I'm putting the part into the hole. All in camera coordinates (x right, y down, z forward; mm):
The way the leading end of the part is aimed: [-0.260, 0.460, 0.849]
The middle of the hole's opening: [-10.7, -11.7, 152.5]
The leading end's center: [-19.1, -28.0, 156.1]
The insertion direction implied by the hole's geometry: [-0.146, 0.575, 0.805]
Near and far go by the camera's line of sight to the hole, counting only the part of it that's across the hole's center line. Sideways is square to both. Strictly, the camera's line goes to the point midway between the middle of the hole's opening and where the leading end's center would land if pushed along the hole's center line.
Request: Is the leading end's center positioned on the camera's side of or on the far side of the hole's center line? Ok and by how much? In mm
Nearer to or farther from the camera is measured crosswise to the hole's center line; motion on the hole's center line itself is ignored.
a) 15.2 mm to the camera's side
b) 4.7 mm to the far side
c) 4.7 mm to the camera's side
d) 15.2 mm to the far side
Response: d
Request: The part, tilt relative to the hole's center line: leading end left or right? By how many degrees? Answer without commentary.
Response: 7° left
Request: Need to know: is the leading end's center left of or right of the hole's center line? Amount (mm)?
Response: 9.6 mm left
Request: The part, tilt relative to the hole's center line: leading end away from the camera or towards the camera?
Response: away
